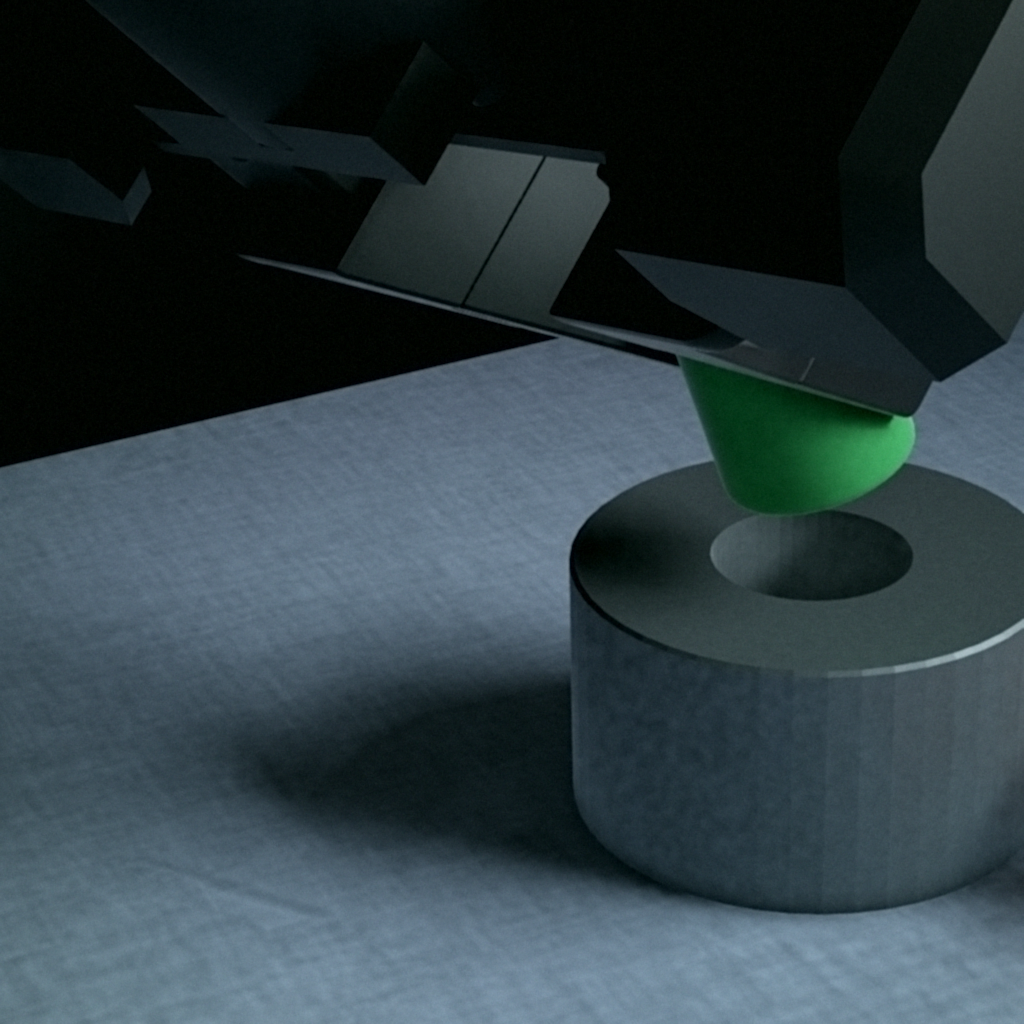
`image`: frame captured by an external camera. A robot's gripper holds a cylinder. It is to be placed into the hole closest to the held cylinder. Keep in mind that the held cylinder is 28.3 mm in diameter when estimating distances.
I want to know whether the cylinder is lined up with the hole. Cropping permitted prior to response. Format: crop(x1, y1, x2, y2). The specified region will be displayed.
crop(634, 350, 1024, 740)
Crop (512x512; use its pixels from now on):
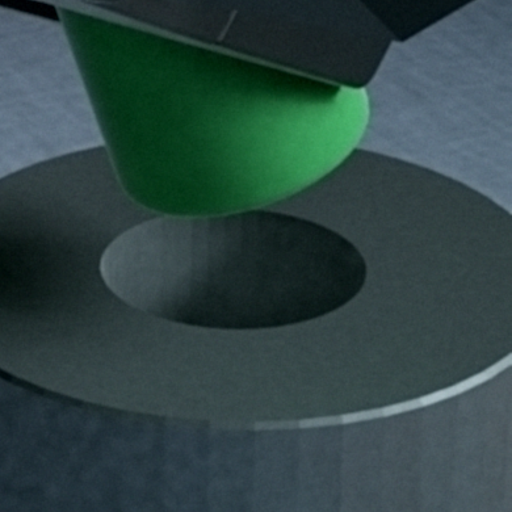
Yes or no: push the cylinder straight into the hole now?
No. Tilt the cylinder's rear end 17.4° right and 5.5° farther from the camera, pivoting on its lower end. Move the cylinder 1.0 mm left and 2.5 mm farther from the camera. Then slide it straight in.
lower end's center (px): [245, 148]
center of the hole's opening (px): [233, 266]
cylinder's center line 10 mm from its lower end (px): [219, 71]
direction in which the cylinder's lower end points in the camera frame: [0.33, 0.82, 0.47]
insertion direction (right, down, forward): [0.03, 0.90, 0.44]
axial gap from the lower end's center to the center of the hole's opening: 15.9 mm
